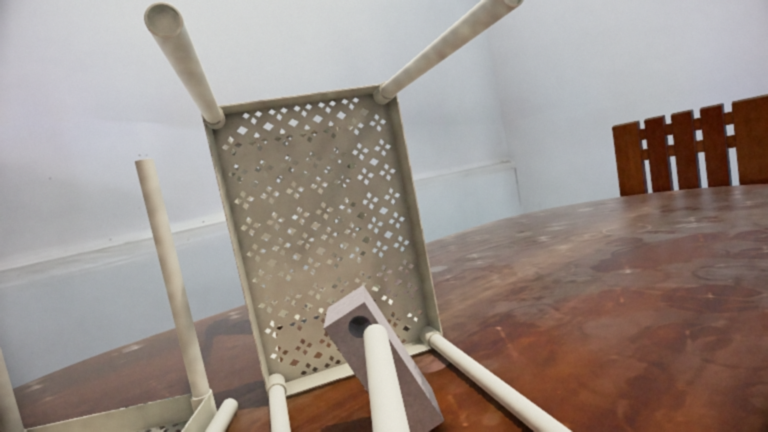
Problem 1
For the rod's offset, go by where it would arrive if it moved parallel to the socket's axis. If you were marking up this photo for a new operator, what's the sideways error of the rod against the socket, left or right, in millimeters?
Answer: Right, 10.2 mm

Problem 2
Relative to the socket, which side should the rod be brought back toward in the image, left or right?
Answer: Left

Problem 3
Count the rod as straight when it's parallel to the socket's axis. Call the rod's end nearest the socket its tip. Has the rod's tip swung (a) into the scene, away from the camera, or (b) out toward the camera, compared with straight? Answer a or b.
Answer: b

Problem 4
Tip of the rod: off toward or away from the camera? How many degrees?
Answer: Toward, 5°

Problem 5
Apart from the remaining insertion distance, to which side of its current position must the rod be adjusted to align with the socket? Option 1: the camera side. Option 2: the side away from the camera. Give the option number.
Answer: 2
